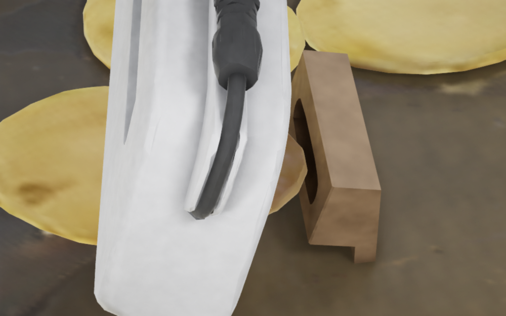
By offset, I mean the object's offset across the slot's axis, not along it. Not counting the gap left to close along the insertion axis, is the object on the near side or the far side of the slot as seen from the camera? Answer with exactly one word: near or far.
near
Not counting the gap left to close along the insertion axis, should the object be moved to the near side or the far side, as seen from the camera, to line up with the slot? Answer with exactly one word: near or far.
far
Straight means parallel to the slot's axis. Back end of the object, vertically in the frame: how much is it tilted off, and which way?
3°, down
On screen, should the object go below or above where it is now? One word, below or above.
above
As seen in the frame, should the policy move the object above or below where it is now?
Above
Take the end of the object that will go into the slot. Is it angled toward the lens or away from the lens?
Toward the lens
